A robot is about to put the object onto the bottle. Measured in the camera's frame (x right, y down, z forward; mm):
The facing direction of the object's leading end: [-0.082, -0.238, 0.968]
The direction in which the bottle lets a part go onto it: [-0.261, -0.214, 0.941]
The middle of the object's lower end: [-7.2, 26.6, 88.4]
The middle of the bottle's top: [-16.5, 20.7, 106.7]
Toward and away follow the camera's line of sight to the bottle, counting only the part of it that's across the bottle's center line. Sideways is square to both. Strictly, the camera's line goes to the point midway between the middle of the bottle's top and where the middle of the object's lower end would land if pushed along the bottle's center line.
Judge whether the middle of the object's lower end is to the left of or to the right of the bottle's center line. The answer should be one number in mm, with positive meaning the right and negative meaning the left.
3
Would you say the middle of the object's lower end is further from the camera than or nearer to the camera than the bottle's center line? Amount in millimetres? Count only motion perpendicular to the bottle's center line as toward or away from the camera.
Further, 3 mm
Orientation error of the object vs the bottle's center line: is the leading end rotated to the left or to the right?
Right
